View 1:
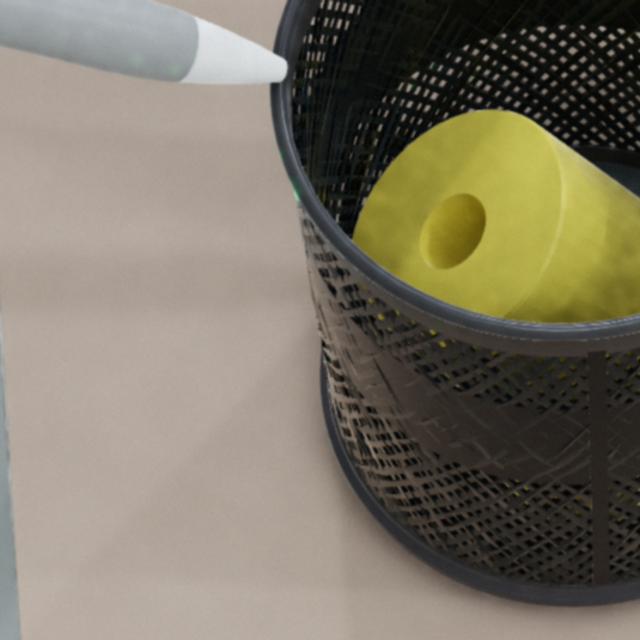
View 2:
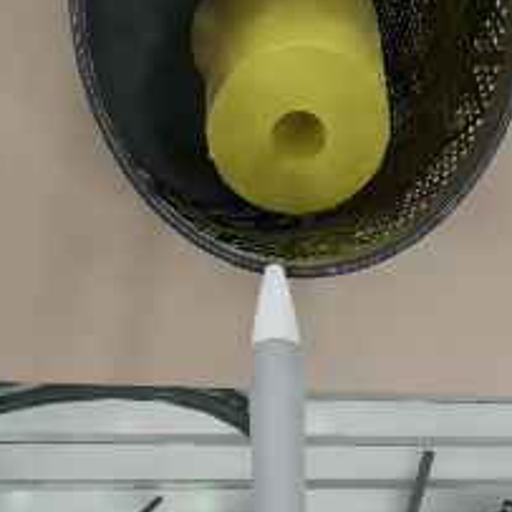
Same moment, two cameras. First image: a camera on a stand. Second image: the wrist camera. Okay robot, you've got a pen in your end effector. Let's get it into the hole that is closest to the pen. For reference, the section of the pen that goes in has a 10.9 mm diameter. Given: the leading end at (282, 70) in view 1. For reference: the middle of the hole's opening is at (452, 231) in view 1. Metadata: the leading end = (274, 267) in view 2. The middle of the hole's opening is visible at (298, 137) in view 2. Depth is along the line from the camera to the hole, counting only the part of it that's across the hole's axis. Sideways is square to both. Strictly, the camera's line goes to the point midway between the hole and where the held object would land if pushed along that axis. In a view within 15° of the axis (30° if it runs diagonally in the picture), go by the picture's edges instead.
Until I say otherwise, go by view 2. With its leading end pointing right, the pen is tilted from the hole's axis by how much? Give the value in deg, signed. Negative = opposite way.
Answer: 1

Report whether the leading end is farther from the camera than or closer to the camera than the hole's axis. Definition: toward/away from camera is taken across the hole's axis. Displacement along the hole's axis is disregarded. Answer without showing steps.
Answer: Closer

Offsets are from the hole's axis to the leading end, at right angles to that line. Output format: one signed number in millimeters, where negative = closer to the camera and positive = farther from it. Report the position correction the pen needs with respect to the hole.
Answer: 2.8
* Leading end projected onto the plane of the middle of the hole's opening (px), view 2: (269, 127)
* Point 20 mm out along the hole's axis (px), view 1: (369, 175)
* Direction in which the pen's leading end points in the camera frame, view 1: [0.87, 0.15, 0.48]
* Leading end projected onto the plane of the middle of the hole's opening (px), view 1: (457, 190)
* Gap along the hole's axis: 41.1 mm

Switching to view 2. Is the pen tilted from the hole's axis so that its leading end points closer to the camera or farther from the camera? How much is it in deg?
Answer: Closer, 23 deg
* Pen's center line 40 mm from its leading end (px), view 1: (23, 12)
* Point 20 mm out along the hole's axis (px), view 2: (302, 201)

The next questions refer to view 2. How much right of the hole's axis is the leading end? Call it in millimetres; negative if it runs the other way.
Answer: -6.2

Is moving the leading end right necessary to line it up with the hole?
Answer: Yes
